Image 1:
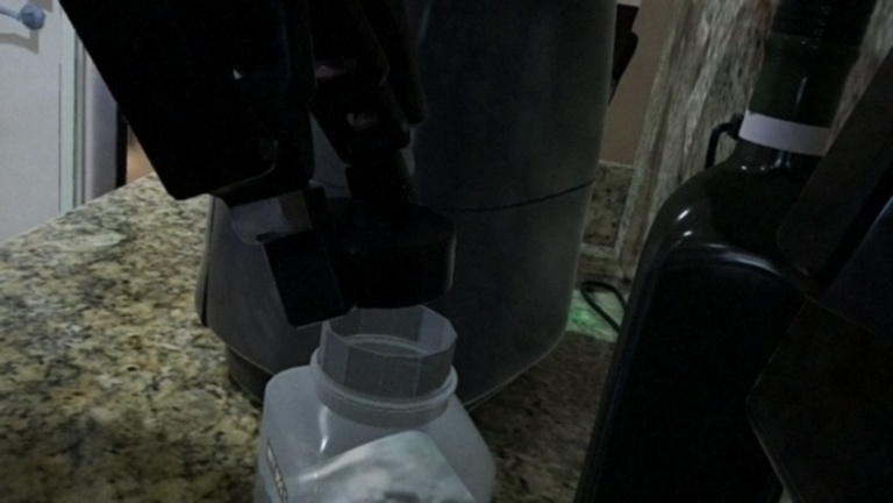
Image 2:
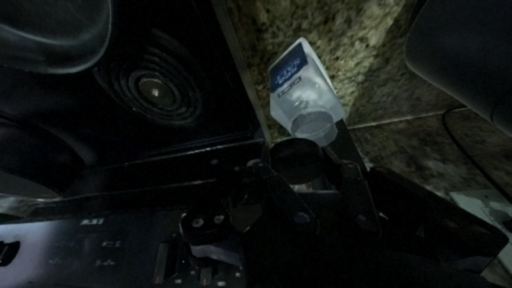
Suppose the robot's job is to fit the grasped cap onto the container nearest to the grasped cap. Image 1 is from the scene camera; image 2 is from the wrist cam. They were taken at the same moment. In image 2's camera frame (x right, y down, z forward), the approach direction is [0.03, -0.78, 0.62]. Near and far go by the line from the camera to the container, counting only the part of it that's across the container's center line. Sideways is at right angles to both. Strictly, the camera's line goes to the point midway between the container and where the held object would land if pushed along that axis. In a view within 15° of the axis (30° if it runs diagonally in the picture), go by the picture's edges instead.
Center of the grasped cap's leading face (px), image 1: [367, 275]
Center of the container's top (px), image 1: [390, 324]
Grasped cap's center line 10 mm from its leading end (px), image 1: [369, 246]
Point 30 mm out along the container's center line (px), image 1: [402, 248]
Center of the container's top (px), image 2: [314, 136]
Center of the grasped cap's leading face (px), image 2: [294, 156]
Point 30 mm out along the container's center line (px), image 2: [320, 158]
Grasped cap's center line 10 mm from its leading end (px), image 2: [295, 163]
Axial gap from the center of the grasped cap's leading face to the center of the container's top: 27.5 mm
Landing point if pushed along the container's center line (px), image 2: [291, 136]
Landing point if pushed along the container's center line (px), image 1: [356, 350]

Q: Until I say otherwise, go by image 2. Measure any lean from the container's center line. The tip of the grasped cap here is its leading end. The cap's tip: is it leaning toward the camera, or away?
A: away

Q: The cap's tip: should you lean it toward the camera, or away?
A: toward

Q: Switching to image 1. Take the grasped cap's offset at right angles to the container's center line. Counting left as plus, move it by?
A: -10.6 mm

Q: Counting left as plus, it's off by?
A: 10.6 mm
